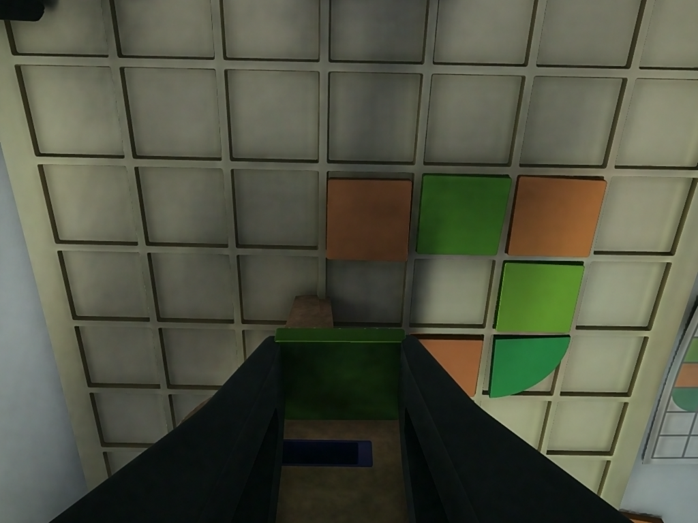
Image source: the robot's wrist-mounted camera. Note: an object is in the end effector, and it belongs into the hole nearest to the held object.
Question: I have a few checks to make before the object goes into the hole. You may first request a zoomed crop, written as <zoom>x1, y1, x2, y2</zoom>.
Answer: <zoom>100, 173, 450, 523</zoom>
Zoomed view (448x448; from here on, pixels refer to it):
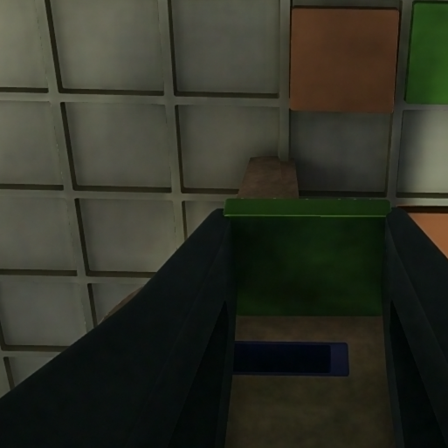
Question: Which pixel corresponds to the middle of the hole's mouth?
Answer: x=248, y=357
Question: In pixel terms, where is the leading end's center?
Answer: x=309, y=308
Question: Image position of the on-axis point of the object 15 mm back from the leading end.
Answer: x=310, y=253
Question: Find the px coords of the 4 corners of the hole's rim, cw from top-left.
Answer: x=170, y=342, x=330, y=345, x=331, y=373, x=162, y=370
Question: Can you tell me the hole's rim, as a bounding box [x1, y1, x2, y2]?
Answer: [162, 342, 331, 373]
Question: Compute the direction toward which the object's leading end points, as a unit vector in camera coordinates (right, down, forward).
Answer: [-0.02, 0.77, 0.64]
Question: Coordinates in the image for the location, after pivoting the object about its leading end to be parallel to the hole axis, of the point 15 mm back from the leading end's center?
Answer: x=310, y=238
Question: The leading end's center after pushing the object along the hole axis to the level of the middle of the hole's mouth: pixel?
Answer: x=308, y=342
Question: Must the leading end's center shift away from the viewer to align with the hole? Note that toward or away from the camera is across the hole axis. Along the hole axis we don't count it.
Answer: no
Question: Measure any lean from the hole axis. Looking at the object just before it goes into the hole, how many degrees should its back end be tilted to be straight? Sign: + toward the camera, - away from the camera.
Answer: -13.3°
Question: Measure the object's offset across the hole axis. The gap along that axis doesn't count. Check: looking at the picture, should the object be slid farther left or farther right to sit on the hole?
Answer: Farther left
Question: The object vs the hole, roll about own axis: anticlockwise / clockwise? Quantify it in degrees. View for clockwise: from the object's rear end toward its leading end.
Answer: anticlockwise, 0.7 degrees
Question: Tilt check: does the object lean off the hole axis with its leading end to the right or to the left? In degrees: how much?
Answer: right, 0.8 degrees
